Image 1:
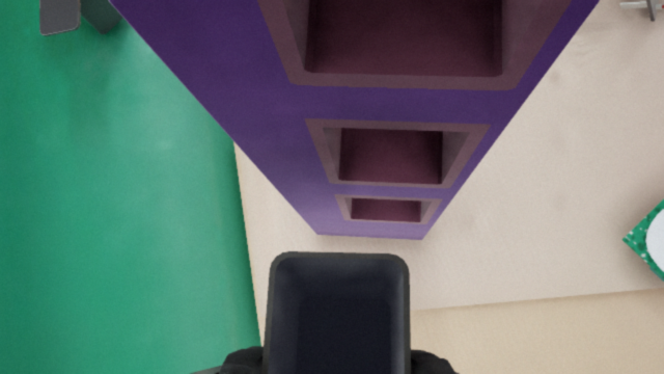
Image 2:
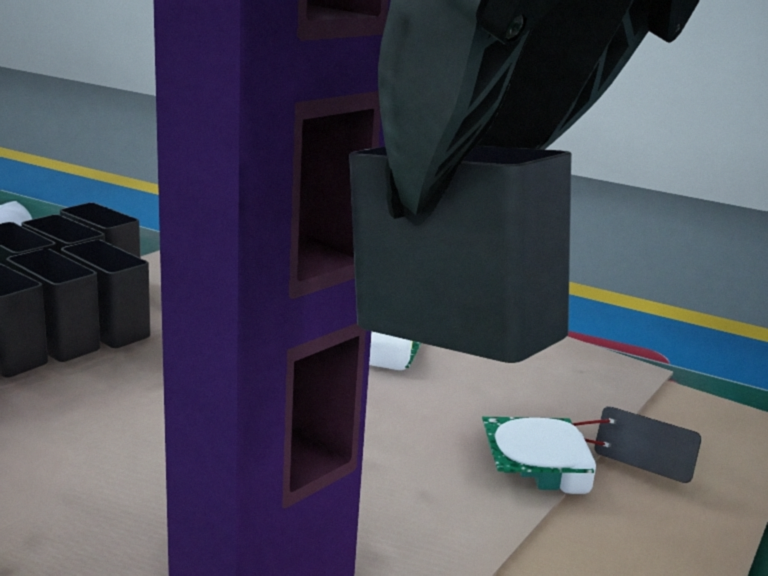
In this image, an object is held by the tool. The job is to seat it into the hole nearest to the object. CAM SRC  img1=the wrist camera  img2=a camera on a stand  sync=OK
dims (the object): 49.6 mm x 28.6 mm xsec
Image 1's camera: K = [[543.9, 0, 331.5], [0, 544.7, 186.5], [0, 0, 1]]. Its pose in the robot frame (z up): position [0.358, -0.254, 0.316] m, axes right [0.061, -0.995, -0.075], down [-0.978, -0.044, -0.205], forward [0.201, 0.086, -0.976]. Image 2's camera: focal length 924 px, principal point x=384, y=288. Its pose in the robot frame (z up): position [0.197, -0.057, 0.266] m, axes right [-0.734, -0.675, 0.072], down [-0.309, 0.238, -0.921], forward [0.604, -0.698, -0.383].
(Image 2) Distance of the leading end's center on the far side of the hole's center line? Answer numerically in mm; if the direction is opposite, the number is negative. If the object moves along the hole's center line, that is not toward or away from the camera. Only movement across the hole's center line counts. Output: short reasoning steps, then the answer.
Image 2: leading end at x=381, y=233, hole at x=335, y=195
Image 1: leading end at x=342, y=277, hole at x=391, y=160
Let g be the gap along the axis, d the offset away from image 2's camera, and s the offset downward in image 2
s ≈ 6.1 mm
In image 2 it looks 15.9 mm out along the axis: 0.74 g + 0.67 d - 0.01 s = 15.9
In image 1 it looks -11.0 mm across the axis (right is positive): 0.9 d - 0.43 s = -11.0
Solving: g = 30.0 mm, d = -9.3 mm
So: -9.3
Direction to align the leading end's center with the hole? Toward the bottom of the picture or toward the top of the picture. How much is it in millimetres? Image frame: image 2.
6.1 mm up
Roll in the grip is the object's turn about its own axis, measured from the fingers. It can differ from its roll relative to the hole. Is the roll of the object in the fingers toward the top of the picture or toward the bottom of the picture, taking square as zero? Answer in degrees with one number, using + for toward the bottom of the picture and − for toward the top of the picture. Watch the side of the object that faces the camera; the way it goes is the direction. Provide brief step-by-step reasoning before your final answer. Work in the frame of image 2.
Across its leading end, its midline runs from x=377, y=147 to x=384, y=315
Square in the fingers, that would run from x=378, y=146 to x=383, y=316
So it's rolled about 1° toward the bottom of the picture
So: +1
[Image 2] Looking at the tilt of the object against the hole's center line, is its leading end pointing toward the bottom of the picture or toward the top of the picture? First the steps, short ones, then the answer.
Leading end at x=381, y=233
50 mm back along its center line: x=530, y=254
If it were straight, that would be at x=524, y=287
The difference has a component of 32.4 px toward the top of the picture
At about 3.95 px/mm, that's 32.4 / 3.95 = 8.2 mm
Its tail end leans asin(8.2 / 50) = 9° that way, so its leading end points toward the bottom of the picture
So: down
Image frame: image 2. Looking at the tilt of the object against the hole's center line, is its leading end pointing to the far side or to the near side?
far side
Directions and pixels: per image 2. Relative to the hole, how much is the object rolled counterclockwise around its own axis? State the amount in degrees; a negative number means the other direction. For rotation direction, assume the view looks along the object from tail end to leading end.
-1
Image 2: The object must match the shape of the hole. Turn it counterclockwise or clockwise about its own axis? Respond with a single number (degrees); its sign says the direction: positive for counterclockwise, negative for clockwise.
+1
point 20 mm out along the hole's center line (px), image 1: x=388, y=239
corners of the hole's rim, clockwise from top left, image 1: x=322, y=127, x=470, y=132, x=441, y=184, x=338, y=180
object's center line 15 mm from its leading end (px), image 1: x=341, y=339
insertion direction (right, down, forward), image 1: [0.06, -0.98, 0.20]
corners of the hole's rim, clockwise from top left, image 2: x=302, y=119, x=374, y=108, x=364, y=260, x=296, y=282
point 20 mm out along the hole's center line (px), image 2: x=382, y=211
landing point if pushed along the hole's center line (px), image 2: x=310, y=206
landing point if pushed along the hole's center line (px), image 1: x=349, y=160
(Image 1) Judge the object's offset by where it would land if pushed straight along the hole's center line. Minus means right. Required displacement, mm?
-10.9 mm
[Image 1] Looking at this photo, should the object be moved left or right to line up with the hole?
It should be moved right.
